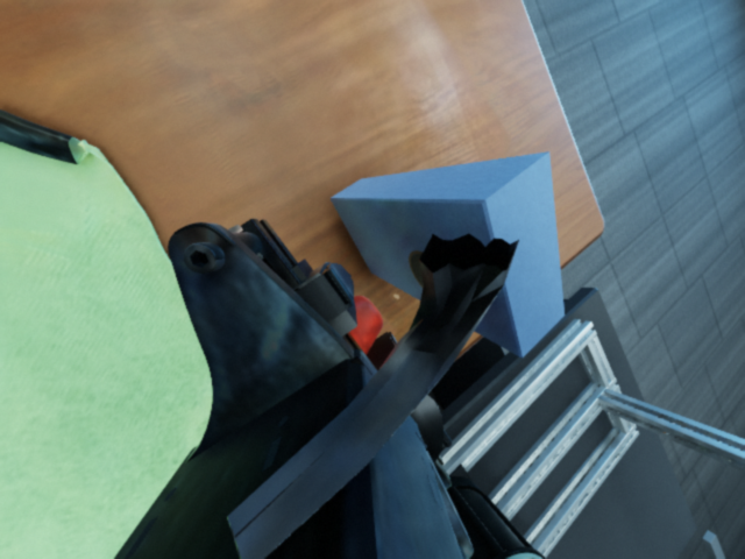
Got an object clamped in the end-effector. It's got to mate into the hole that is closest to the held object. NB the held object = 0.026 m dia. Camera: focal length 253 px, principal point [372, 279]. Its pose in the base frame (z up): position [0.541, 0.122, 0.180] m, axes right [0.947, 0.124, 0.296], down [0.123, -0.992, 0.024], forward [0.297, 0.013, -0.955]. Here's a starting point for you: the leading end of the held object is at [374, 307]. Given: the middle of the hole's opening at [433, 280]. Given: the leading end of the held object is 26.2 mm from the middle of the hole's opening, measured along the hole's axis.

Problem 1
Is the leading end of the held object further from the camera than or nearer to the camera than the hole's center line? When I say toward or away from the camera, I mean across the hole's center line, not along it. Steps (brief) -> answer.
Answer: Leading end at [374, 307], hole at [433, 280]
Gap along the axis ≈ 26.2 mm
Pushed straight in, it lands at [419, 272]
Its miss has a component of 5.6 px further from the camera
Scale that way ≈ 0.89 px/mm
Offset = 5.6 / 0.89 = 6.3 mm
So: Further
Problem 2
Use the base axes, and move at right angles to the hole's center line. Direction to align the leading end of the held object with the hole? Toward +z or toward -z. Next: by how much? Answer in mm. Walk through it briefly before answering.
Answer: Move toward the bottom of the picture ≈ 6.6 mm, along [0.64, -0.70, 0.32]
Move further from the camera ≈ -6.2 mm, along [0.21, -0.23, -0.95]
z: 6.6 × 0.32 + -6.2 × -0.95 = 8.0 mm
So: +z, 8.0 mm
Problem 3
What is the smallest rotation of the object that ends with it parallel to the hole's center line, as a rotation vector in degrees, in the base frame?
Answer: [1, -1, -1]
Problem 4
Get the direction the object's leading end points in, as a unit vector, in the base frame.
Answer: [0.73, 0.69, -0.02]
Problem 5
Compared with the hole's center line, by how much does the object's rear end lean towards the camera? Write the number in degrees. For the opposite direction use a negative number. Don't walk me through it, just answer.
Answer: 1
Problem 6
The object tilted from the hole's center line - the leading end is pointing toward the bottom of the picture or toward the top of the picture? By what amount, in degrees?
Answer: Up, 1°
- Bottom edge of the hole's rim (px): [454, 306]
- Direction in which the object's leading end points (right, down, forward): [0.77, -0.59, 0.24]
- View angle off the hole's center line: 66°
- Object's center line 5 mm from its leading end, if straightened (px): [365, 314]
